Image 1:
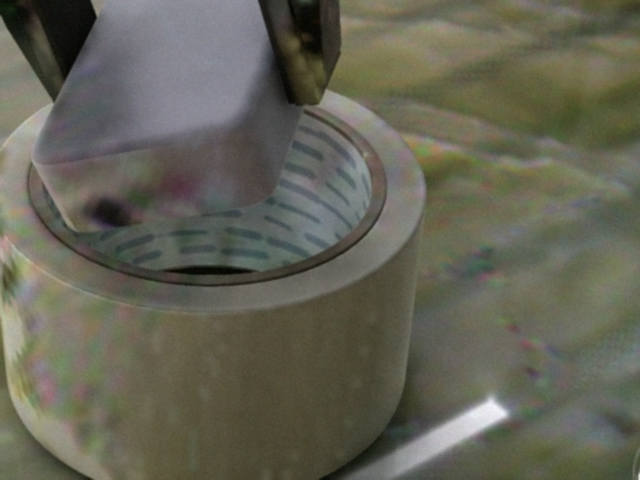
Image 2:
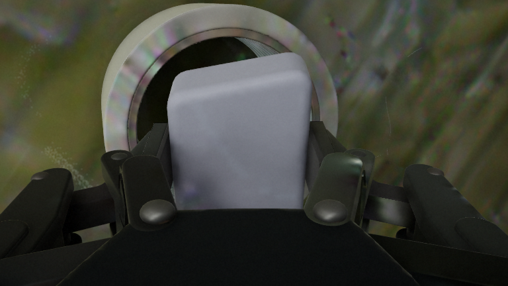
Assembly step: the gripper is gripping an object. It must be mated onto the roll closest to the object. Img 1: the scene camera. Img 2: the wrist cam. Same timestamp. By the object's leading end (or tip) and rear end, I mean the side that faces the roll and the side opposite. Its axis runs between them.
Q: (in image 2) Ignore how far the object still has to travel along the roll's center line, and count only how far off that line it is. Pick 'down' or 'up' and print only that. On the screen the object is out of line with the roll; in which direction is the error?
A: down

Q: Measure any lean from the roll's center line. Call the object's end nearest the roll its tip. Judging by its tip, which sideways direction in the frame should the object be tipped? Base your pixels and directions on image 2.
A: Left

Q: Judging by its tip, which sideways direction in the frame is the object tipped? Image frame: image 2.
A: Right

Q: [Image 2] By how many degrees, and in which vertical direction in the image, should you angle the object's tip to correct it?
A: 13° down
